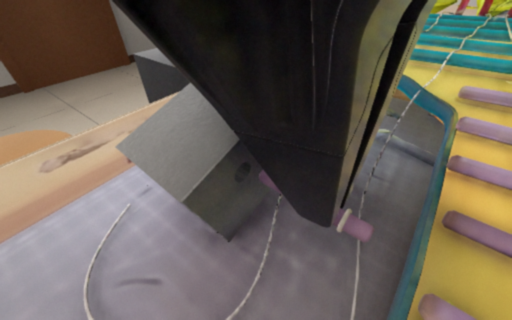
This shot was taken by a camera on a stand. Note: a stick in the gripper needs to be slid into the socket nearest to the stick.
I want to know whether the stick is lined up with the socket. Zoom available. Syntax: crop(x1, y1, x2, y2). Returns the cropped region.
crop(200, 140, 300, 240)
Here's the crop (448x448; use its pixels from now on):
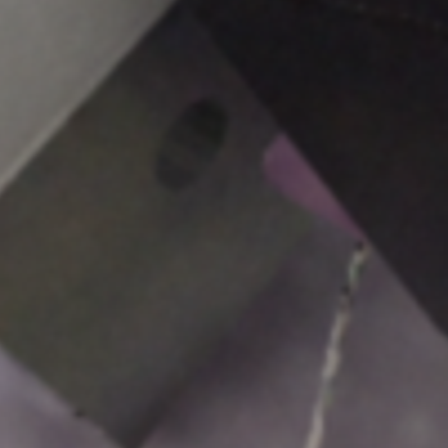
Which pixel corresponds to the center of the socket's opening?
(192, 144)
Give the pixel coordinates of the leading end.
(278, 153)
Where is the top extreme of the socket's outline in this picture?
(219, 98)
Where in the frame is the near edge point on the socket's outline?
(167, 131)
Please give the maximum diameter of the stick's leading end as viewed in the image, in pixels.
66 px
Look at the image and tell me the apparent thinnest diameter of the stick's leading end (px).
29 px
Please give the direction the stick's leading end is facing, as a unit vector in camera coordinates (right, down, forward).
[-0.77, -0.41, 0.49]
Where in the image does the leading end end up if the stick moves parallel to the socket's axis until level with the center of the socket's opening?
(241, 131)
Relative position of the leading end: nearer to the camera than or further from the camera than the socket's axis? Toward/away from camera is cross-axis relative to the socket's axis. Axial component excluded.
Further
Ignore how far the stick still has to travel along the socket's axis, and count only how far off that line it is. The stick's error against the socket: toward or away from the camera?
Away
